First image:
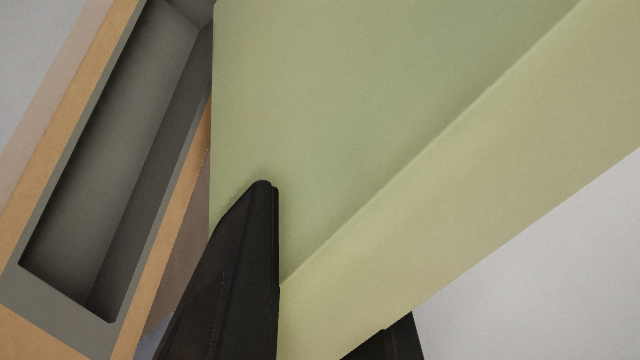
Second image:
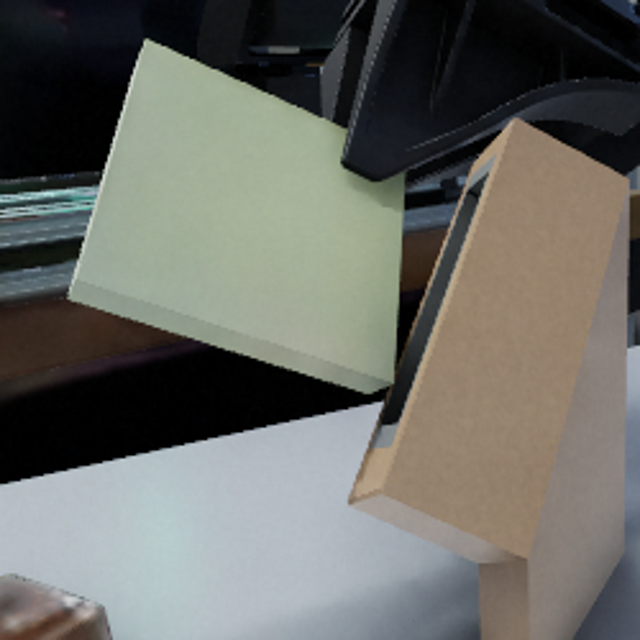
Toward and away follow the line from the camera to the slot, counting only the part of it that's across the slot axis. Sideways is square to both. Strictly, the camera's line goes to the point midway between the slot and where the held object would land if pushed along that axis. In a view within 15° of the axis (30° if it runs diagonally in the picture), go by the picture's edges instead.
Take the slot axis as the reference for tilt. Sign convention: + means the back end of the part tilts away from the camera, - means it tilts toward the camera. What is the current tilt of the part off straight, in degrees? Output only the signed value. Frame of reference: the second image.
-13
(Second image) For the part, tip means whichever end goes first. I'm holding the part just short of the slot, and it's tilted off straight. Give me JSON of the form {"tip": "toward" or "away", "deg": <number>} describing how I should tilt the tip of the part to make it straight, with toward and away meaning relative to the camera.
{"tip": "toward", "deg": 13}
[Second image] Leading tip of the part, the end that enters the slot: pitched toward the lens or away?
Away
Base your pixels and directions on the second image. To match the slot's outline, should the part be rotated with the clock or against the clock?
with
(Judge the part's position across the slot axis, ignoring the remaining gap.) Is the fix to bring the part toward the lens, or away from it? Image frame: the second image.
Toward the lens, 18 mm.
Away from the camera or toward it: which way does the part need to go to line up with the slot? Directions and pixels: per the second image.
toward
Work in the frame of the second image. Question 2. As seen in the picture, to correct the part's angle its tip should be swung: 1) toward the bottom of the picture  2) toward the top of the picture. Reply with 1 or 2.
1
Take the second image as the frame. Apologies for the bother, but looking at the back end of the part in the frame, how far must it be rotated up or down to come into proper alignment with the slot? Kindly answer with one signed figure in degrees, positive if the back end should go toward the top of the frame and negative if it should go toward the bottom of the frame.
+8°
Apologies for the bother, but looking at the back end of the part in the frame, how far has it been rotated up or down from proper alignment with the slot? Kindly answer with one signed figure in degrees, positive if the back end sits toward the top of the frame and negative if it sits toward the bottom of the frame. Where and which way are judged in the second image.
-8°
